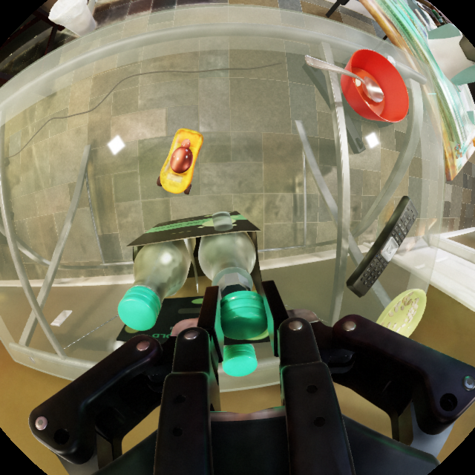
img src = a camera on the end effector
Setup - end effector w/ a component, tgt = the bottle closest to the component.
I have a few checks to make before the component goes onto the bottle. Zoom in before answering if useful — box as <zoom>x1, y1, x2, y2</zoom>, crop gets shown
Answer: <zoom>190, 250, 290, 350</zoom>
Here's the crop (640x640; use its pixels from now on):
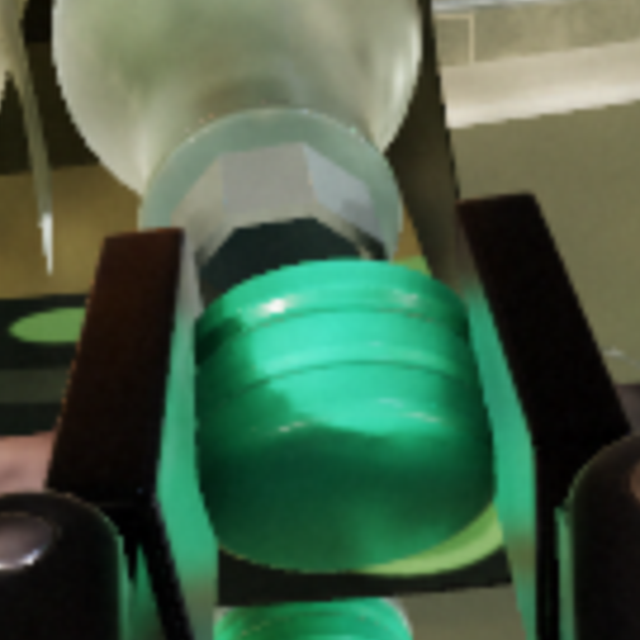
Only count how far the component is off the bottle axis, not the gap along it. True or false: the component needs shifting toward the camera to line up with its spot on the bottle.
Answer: True
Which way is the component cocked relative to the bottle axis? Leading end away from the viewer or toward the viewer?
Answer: Toward
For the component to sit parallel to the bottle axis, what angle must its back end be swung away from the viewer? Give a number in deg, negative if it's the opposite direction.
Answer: -19
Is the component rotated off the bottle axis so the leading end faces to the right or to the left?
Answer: Right
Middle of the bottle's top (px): [286, 299]
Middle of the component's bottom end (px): [328, 351]
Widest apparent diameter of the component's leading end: 297 px
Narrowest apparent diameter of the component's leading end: 173 px
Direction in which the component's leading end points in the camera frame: [-0.09, -0.57, 0.82]
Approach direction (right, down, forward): [-0.11, -0.27, 0.96]
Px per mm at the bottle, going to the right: 11.3
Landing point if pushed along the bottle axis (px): [320, 314]
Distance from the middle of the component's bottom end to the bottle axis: 4 mm
